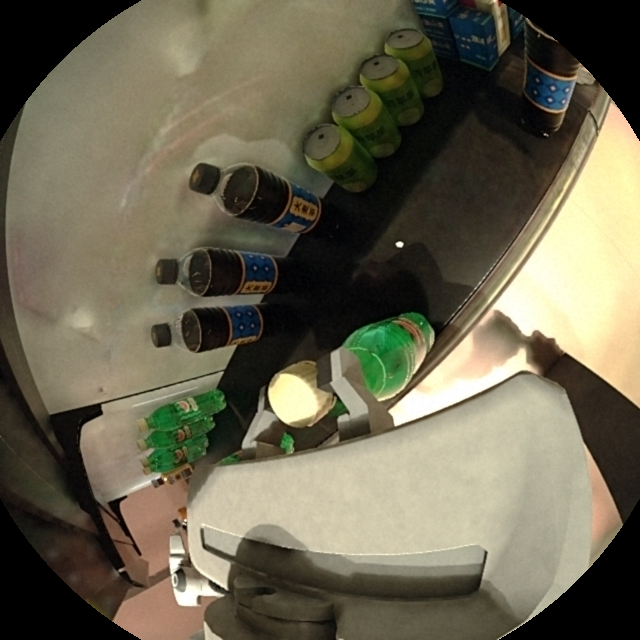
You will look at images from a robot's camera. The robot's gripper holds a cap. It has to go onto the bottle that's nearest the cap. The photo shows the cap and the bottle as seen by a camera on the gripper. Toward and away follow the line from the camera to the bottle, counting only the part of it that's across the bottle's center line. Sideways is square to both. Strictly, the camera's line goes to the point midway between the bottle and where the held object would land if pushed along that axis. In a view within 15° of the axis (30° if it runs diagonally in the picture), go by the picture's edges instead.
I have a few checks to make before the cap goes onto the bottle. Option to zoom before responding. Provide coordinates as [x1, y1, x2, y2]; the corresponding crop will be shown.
[250, 330, 360, 440]
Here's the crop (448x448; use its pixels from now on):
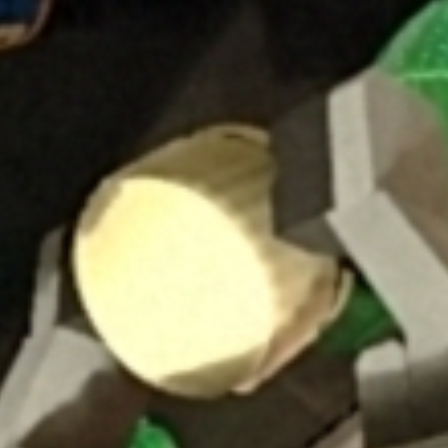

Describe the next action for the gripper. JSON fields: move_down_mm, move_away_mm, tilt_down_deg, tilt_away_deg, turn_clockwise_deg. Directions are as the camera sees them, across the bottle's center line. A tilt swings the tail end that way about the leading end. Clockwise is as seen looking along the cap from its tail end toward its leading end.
{"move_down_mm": 8.3, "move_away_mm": 0.4, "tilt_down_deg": -3, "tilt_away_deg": 1, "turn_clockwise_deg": 0}
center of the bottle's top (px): (315, 269)
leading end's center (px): (249, 236)

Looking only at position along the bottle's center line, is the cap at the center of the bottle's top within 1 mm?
no
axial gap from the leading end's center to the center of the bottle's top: 8.7 mm
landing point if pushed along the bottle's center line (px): (285, 217)
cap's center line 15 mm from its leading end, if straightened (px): (177, 275)
